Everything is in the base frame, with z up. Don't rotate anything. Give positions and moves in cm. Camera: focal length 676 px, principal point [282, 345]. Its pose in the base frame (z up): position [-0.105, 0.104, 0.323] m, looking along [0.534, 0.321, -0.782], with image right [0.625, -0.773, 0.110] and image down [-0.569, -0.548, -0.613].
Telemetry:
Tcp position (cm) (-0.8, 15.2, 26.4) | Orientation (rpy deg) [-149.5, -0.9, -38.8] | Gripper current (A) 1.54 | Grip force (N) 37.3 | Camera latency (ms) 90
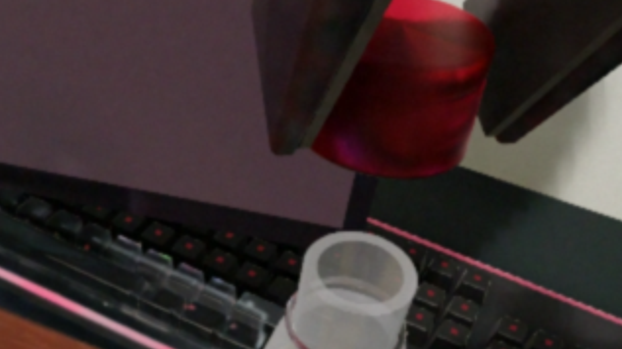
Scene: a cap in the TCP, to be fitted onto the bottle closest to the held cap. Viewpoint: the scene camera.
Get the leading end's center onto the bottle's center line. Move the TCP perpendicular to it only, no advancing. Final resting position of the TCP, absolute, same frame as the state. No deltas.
(-0.6, 14.9, 26.4)
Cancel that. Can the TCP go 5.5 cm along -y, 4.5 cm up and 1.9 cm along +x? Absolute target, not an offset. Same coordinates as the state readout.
(1.1, 9.7, 30.9)
